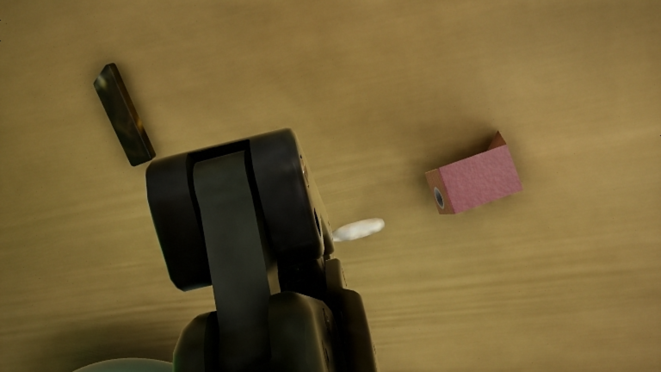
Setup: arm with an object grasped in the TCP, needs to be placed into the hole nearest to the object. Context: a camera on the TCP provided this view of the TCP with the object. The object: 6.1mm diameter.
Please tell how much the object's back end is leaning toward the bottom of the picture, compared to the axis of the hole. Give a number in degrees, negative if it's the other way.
-4
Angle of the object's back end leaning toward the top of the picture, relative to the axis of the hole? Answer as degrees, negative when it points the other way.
4
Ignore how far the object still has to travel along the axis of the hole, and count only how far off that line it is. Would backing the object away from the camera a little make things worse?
No
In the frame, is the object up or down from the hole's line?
It's down from the line in the frame.
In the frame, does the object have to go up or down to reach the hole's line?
It has to go up in the frame.
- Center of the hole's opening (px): x=439, y=197
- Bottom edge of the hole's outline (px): x=442, y=207
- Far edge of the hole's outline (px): x=436, y=198
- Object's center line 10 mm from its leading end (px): x=359, y=229
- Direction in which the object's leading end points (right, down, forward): [0.96, -0.27, 0.05]
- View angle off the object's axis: 82 deg
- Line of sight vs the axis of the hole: 75 deg
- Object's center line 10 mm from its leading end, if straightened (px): x=359, y=231
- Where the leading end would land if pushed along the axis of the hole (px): x=447, y=200
